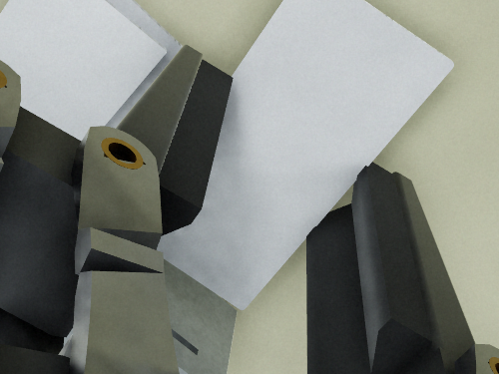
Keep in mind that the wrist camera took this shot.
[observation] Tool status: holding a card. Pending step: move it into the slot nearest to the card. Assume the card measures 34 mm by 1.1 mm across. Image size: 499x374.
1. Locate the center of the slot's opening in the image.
(143, 310)
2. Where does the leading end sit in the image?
(184, 271)
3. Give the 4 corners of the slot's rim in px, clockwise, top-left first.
(88, 262), (198, 349), (197, 355), (85, 268)
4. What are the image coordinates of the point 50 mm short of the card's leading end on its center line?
(307, 111)
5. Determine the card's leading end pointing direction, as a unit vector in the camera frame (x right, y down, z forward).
[-0.50, 0.72, 0.48]
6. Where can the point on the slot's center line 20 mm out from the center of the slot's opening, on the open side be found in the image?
(198, 264)
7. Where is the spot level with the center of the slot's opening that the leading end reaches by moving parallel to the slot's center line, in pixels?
(155, 295)
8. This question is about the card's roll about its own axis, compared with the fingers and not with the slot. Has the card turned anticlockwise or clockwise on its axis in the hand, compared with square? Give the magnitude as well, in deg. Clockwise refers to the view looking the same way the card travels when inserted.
Clockwise, 7°
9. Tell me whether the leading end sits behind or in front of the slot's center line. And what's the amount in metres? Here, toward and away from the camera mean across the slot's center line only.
Behind, 0.0074 m
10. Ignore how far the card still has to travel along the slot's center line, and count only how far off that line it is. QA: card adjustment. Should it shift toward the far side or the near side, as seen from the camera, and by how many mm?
Near side, 7.4 mm
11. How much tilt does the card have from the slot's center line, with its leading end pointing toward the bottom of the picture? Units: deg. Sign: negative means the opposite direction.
11
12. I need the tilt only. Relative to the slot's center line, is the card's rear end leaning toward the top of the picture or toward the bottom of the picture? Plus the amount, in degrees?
Up, 11°
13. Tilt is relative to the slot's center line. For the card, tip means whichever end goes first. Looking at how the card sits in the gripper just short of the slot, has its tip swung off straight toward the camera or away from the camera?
Its tip has swung 2° away from the camera.
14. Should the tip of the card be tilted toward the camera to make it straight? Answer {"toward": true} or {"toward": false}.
{"toward": true}
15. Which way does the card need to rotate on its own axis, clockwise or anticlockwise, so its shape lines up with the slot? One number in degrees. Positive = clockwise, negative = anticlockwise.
-6
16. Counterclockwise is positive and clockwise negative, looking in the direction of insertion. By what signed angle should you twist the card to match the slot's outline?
+6°
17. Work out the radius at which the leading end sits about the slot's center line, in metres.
0.0075 m
